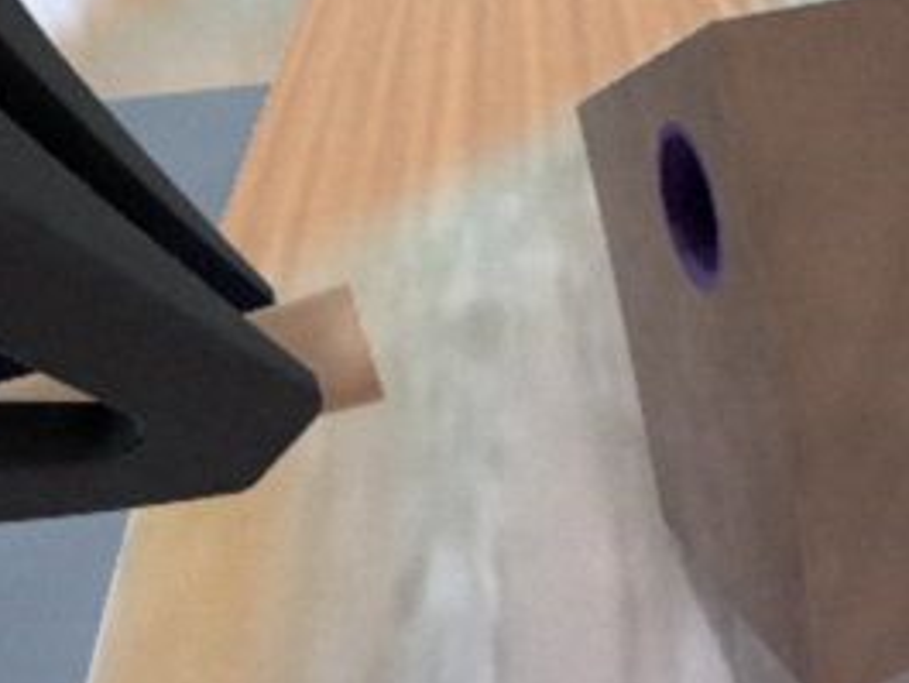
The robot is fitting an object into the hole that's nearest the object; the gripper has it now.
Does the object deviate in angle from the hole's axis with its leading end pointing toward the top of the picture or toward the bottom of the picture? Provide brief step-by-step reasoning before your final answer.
Leading end at x=367, y=340
10 mm back along its center line: x=264, y=371
If it were straight, that would be at x=263, y=361
The difference has a component of 9.6 px toward the bottom of the picture
At about 10.79 px/mm, that's 9.6 / 10.79 = 0.9 mm
Its back end leans asin(0.9 / 10) = 5° that way, so its leading end points toward the top of the picture
Final answer: up

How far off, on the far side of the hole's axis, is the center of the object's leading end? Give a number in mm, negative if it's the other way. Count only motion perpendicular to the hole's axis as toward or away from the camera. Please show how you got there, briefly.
Leading end at x=367, y=340, hole at x=687, y=207
Gap along the axis ≈ 31.8 mm
Pushed straight in, it lands at x=695, y=261
Its miss has a component of 4.7 px to the far side
Scale that way ≈ 3.19 px/mm
Offset = 4.7 / 3.19 = 1.5 mm
Final answer: 1.5

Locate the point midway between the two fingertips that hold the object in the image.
x=265, y=389

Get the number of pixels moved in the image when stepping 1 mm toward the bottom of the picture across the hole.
10.6
